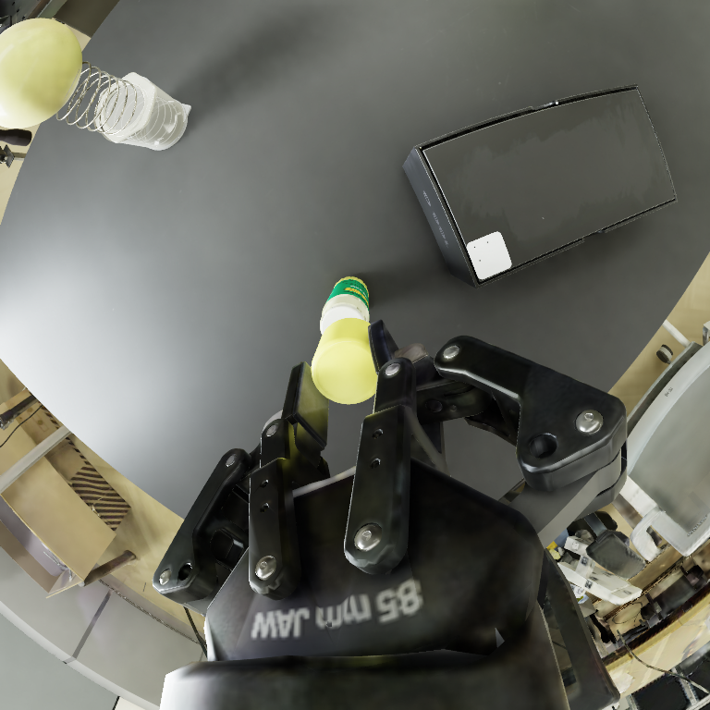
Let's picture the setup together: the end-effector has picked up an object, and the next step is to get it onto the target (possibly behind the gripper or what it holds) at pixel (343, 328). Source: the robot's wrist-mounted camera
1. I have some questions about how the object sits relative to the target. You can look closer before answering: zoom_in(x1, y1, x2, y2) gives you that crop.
zoom_in(270, 260, 410, 400)
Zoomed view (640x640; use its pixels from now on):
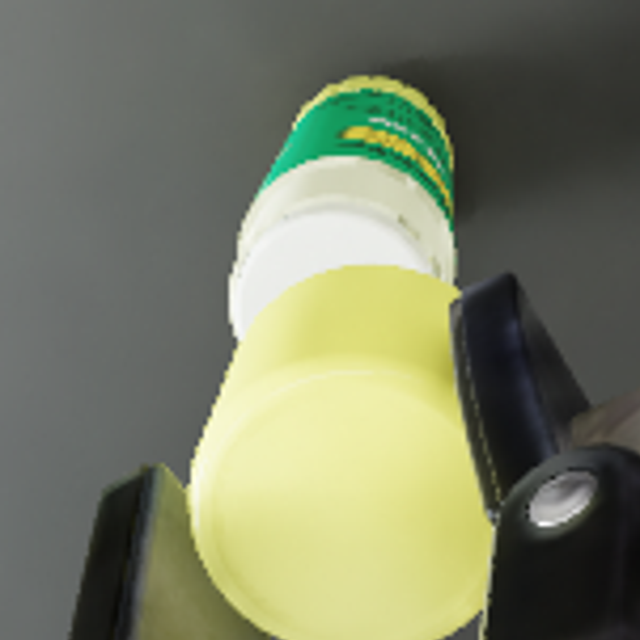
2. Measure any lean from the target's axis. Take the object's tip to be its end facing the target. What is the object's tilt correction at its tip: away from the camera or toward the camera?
The tip needs 3° away from the camera.
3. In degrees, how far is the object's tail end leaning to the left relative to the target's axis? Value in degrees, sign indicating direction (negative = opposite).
1
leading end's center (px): [373, 402]
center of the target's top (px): [335, 311]
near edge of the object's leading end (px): [397, 265]
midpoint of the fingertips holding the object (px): [353, 454]
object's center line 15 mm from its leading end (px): [364, 457]
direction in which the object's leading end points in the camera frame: [0.05, -0.38, 0.92]
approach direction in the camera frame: [0.03, -0.33, 0.94]
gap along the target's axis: 28 mm
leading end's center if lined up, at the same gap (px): [319, 381]
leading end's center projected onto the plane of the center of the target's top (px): [382, 329]
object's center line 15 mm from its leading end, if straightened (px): [368, 450]
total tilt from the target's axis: 3°
